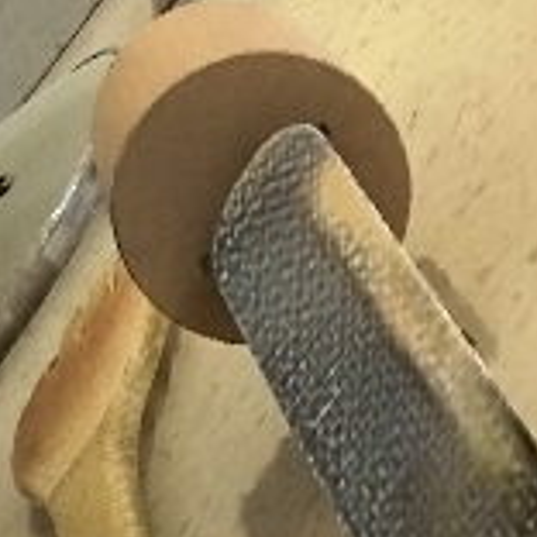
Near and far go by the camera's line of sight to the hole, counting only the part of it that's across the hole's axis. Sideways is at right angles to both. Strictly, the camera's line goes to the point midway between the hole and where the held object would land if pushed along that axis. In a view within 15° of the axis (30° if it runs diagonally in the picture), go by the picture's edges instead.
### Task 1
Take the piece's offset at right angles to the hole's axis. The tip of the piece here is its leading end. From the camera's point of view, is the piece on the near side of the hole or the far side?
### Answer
The near side.
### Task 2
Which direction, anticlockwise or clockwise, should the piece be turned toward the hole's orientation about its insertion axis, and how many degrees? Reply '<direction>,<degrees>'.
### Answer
clockwise,12.7
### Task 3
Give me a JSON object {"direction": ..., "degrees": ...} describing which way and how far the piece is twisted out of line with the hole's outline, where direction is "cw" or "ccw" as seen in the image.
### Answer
{"direction": "ccw", "degrees": 12.7}
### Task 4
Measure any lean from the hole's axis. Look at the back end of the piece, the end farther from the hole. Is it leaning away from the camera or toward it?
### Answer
Away
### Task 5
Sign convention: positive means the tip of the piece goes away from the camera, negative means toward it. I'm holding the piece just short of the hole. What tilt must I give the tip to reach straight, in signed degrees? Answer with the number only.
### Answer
19.7
